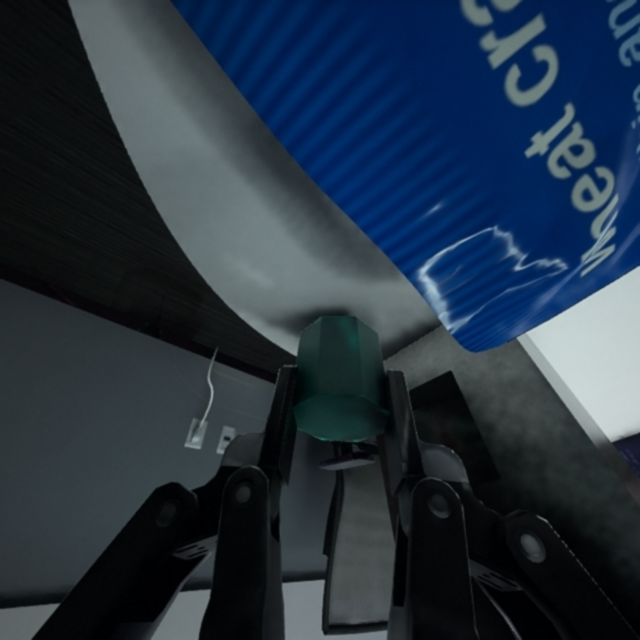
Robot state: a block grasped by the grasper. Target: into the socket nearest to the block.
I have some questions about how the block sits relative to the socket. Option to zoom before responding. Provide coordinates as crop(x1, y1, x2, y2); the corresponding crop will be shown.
crop(220, 250, 550, 580)
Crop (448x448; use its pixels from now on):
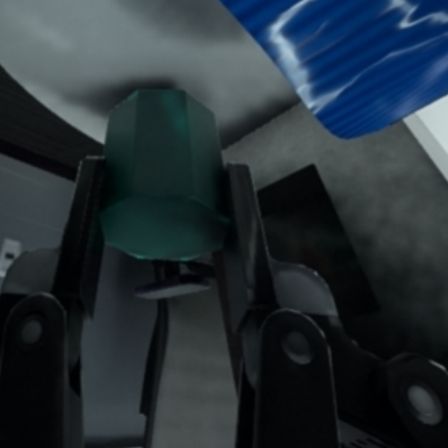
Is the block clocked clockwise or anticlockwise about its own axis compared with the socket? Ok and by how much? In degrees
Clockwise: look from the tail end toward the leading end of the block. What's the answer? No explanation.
0°
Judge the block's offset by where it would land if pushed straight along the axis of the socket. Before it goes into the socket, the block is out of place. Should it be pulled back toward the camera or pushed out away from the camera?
Pulled back
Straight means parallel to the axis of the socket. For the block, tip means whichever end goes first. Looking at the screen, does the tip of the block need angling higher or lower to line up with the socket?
Higher
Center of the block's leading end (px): [199, 196]
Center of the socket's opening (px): [284, 247]
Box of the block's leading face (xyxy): [177, 139, 230, 263]
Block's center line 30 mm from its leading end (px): [135, 158]
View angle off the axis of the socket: 33°
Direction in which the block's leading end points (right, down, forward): [0.74, 0.52, 0.43]
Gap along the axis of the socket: 24.2 mm
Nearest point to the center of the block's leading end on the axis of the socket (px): [235, 230]
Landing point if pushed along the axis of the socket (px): [244, 213]
